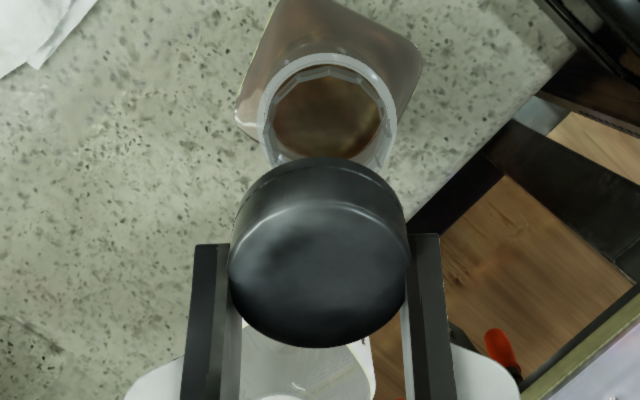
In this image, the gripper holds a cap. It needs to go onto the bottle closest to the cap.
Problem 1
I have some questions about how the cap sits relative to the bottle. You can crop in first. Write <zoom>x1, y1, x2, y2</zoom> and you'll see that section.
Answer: <zoom>140, 10, 530, 400</zoom>
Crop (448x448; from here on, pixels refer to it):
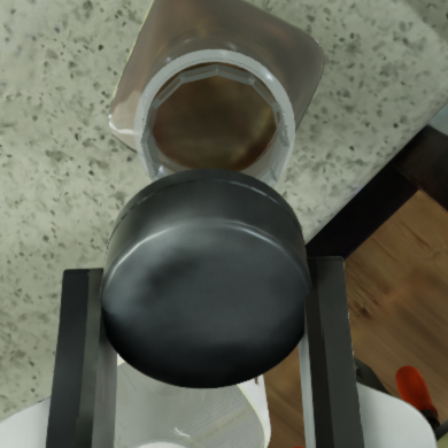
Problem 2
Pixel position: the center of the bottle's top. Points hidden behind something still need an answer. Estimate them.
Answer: (215, 144)
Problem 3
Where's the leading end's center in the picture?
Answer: (205, 254)
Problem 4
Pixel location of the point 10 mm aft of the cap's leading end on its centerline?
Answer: (205, 284)
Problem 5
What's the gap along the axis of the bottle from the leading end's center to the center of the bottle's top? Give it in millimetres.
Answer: Hard to tell when looking along the axis: roughly 12 to 29 mm. A side view would help.
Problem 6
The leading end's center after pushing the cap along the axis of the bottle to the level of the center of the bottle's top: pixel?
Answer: (206, 217)
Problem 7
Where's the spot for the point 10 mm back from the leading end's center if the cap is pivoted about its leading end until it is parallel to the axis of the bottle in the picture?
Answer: (205, 272)
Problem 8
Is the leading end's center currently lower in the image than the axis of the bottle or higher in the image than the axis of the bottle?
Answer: lower
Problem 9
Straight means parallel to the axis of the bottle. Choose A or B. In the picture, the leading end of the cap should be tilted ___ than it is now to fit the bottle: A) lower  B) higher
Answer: A
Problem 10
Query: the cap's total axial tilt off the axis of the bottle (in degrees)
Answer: 15
